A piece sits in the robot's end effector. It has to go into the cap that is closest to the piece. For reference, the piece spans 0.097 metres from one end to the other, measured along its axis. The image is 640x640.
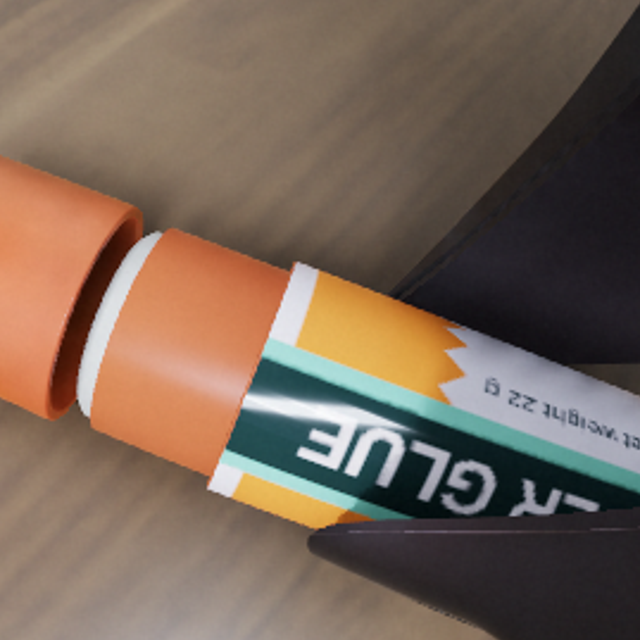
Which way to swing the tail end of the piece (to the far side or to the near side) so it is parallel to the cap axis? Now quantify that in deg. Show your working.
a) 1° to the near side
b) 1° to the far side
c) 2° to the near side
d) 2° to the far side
If it were straight, the piece would be seen about 80° from end-on
It's seen about 78° from end-on
Its tail end leans 80 - 78 = 2° to the near side, so its leading end points to the far side
Answer: d
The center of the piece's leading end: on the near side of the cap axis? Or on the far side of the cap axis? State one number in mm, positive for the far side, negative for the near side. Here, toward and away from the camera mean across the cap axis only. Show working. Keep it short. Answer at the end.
Leading end at (116, 321), cap at (97, 315)
Gap along the axis ≈ 2.7 mm
Pushed straight in, it lands at (95, 312)
Its miss has a component of 3.5 px to the near side
Scale that way ≈ 1.74 px/mm
Offset = 3.5 / 1.74 = 2.0 mm
Answer: -2.0
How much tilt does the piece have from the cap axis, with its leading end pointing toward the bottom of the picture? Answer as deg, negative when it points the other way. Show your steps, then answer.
Leading end at (116, 321)
50 mm back along its center line: (512, 470)
If it were straight, that would be at (506, 471)
The difference has a component of 3.0 px toward the top of the picture
At about 8.35 px/mm, that's 3.0 / 8.35 = 0.4 mm
Its tail end leans asin(0.4 / 50) = 0° that way
Answer: 0
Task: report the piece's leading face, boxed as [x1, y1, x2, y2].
[72, 228, 155, 412]
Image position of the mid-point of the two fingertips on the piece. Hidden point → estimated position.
(361, 440)
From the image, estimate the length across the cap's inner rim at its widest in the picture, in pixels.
211
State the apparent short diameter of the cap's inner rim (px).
43
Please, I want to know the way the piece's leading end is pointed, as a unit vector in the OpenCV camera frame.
[-0.93, -0.36, 0.08]
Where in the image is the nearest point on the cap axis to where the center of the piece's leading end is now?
(118, 324)
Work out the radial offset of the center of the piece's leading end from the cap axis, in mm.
2.0
